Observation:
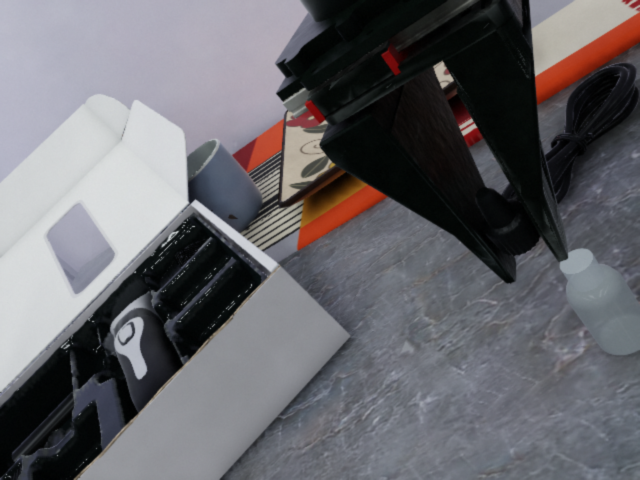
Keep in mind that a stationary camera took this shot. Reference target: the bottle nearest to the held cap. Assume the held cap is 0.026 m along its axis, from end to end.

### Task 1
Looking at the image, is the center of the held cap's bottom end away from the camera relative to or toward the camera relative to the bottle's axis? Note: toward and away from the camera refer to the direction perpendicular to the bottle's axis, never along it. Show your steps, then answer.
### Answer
Lower end at (519, 236), bottle at (575, 261)
Gap along the axis ≈ 23.4 mm
Pushed straight on, it lands at (551, 281)
Its miss has a component of 4.7 px toward the camera
Scale that way ≈ 1.96 px/mm
Offset = 4.7 / 1.96 = 2.4 mm
Answer: Toward

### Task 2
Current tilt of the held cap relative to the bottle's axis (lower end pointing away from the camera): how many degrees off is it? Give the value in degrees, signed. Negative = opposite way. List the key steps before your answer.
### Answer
If it were straight, the held cap would be seen about 53° from end-on
It's seen about 43° from end-on
Its back end leans 53 - 43 = 10° toward the camera, so its lower end points away from the camera
Answer: 10
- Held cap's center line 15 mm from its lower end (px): (498, 211)
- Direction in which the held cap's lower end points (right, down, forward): [0.64, 0.52, 0.57]
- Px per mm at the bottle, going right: 3.0
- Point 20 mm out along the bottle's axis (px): (549, 222)
